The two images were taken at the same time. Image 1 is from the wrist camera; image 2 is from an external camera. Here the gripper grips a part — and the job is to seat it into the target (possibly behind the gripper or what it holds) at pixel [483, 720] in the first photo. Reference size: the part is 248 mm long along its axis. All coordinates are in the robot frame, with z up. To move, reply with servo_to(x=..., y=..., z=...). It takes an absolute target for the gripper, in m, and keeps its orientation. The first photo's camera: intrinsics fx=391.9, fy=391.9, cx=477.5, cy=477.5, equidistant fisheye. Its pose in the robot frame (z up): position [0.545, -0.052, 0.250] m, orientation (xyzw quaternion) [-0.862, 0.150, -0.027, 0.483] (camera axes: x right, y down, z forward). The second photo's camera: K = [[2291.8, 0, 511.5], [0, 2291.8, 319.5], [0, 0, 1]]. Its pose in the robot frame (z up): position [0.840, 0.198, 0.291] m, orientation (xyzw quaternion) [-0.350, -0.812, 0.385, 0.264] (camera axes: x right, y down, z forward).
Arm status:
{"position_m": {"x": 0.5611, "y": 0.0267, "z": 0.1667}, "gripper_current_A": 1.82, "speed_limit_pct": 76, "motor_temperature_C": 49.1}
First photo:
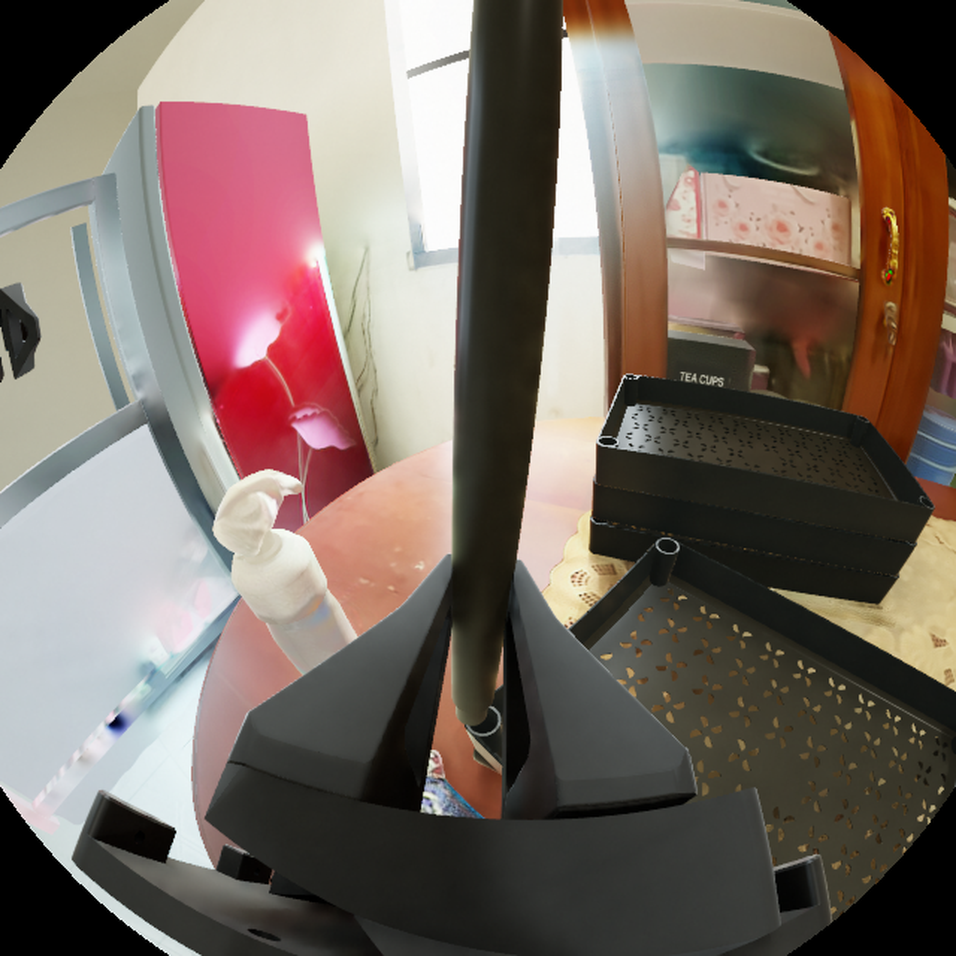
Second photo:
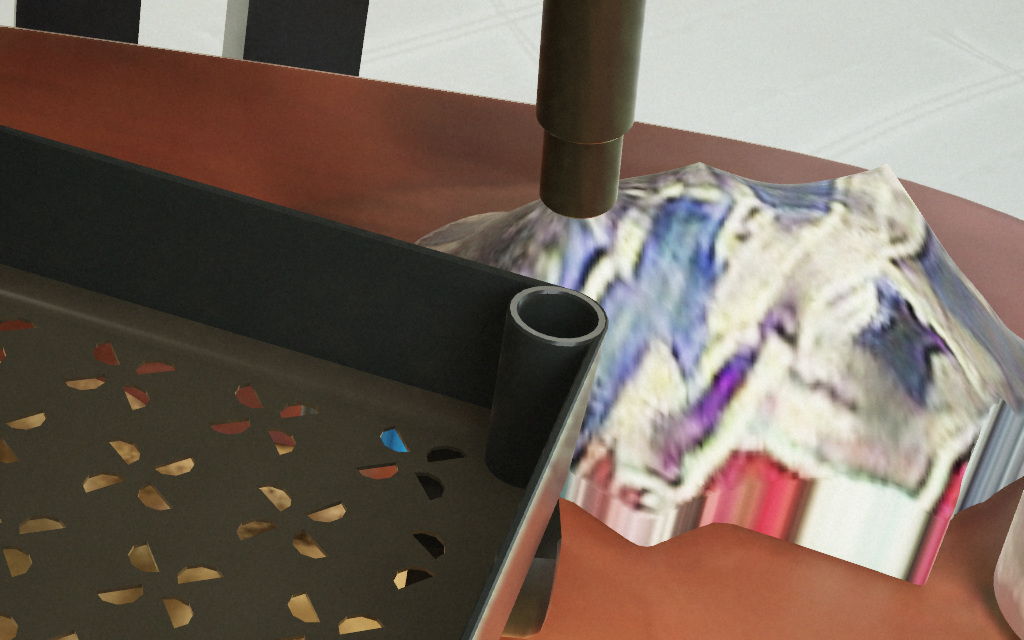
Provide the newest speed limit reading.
76%
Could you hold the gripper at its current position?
servo_to(x=0.5611, y=0.0267, z=0.1667)
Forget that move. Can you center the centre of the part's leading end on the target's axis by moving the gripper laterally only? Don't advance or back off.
servo_to(x=0.5655, y=0.0302, z=0.1667)
